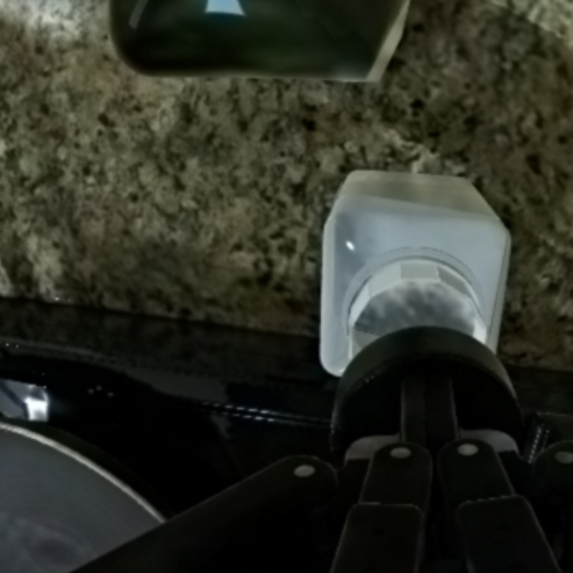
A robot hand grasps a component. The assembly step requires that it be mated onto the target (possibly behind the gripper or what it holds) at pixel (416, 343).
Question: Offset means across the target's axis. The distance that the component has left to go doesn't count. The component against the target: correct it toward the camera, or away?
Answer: toward the camera
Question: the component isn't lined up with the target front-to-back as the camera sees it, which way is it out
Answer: back, away from the camera
